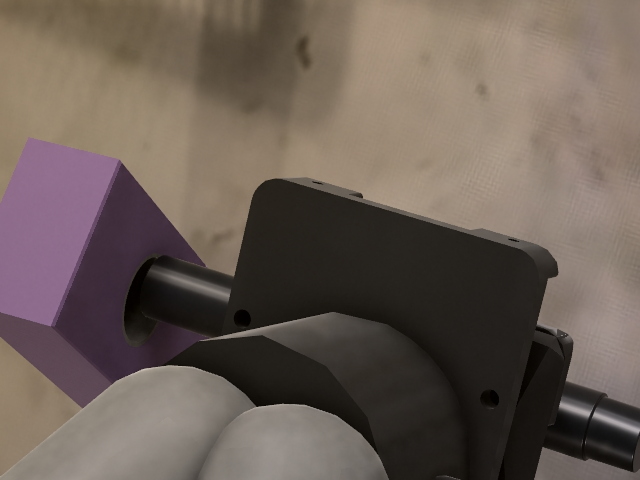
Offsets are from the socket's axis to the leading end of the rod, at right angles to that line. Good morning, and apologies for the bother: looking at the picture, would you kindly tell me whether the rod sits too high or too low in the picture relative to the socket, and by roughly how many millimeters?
Too high, by 4.3 mm
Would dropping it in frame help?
Yes
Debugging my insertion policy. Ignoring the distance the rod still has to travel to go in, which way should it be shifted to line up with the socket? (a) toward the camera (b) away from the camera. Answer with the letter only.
a
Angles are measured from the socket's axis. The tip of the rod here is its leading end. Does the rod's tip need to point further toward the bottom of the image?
Yes
